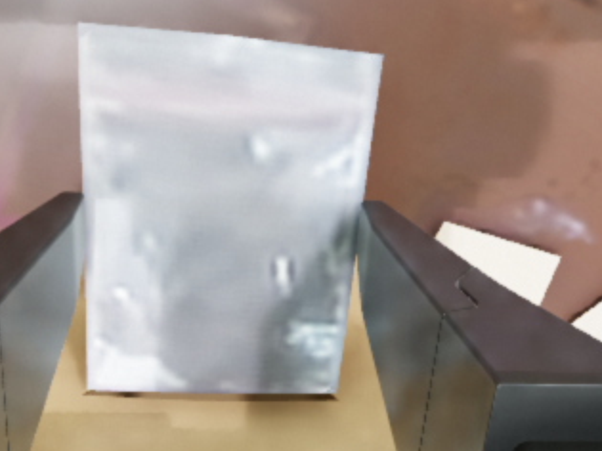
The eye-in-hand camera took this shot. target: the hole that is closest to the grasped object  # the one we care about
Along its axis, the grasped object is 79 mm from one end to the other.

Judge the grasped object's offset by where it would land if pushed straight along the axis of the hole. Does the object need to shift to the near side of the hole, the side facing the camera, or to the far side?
far
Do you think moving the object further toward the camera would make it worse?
Yes
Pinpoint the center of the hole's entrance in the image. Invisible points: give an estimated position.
(211, 394)
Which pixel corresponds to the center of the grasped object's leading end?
(213, 392)
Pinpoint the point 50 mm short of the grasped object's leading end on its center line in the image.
(219, 177)
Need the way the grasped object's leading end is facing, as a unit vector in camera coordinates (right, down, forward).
[-0.06, 0.87, 0.49]
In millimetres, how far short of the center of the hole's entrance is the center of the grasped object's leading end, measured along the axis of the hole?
4 mm
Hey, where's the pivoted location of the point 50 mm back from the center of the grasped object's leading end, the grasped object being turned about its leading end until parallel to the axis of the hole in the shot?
(224, 177)
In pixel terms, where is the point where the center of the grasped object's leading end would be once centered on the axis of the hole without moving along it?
(212, 380)
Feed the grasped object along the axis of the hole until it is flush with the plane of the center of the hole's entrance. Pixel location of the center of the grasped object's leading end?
(212, 405)
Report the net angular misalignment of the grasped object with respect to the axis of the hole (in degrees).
1°
